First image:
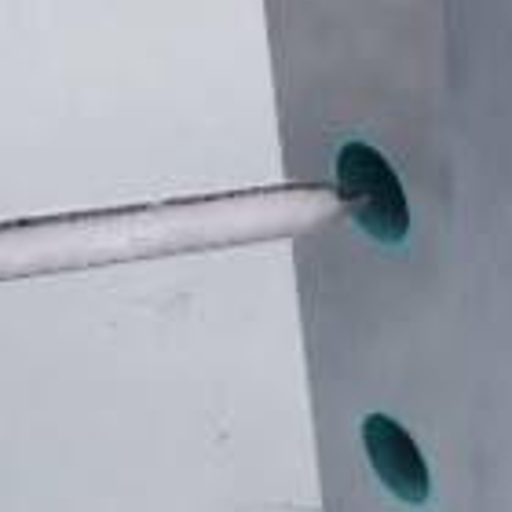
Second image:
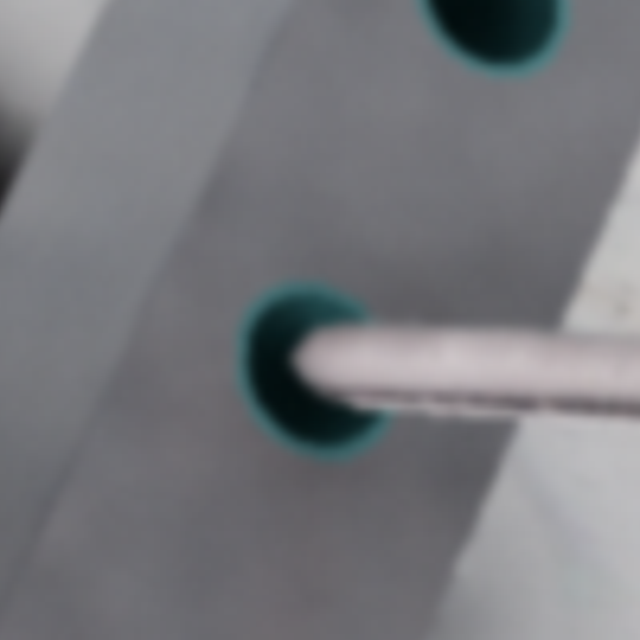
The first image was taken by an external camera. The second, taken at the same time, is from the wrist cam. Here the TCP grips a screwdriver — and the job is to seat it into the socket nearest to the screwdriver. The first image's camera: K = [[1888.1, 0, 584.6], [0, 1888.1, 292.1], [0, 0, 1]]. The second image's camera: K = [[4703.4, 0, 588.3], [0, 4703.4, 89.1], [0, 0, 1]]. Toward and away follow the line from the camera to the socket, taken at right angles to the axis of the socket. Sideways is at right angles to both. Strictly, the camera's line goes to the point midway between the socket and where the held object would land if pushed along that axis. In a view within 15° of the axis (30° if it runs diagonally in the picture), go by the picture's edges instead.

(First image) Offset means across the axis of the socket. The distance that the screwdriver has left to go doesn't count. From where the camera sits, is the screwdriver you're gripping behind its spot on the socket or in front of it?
In front

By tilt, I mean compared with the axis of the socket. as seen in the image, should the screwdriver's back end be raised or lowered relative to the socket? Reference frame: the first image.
it should be lowered.
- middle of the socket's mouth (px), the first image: (372, 193)
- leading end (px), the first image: (365, 198)
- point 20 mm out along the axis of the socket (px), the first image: (148, 293)
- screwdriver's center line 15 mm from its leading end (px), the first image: (182, 222)
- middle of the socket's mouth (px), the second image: (318, 369)
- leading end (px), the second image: (296, 360)
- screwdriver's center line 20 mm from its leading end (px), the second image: (478, 374)
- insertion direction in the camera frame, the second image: [-0.50, 0.26, 0.83]
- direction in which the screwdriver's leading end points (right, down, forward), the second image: [-0.50, 0.02, 0.86]
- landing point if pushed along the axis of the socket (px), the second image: (279, 368)
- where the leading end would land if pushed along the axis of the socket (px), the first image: (387, 188)
